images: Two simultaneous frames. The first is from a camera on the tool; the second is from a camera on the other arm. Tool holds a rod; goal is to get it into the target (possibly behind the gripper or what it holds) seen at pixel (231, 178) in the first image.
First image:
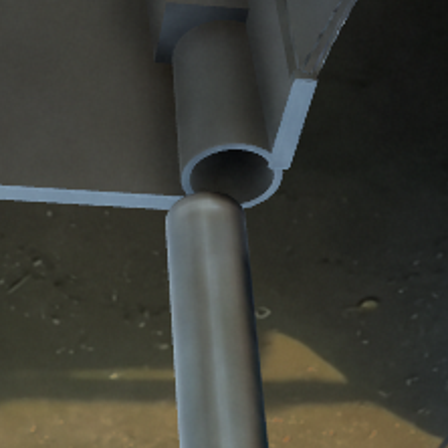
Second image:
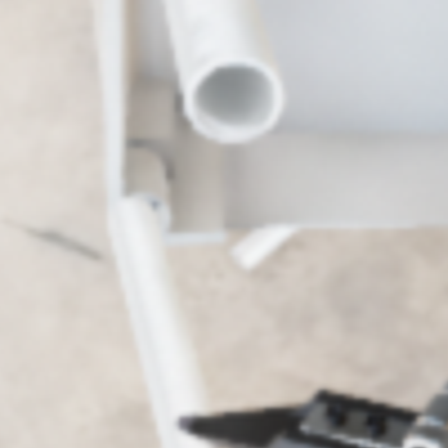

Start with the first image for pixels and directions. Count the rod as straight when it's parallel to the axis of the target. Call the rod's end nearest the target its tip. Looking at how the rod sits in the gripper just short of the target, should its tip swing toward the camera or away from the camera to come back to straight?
Its tip should swing 4° toward the camera.
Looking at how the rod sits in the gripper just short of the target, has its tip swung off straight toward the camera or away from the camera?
Its tip has swung 4° away from the camera.
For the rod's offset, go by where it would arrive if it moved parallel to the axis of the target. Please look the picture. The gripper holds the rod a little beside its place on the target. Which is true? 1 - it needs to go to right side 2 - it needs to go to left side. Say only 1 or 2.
1
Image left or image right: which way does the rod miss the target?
Image left
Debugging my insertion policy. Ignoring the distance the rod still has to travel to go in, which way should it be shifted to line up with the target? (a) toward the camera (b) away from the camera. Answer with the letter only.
a
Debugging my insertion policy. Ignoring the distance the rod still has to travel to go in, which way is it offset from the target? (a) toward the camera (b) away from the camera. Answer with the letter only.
b
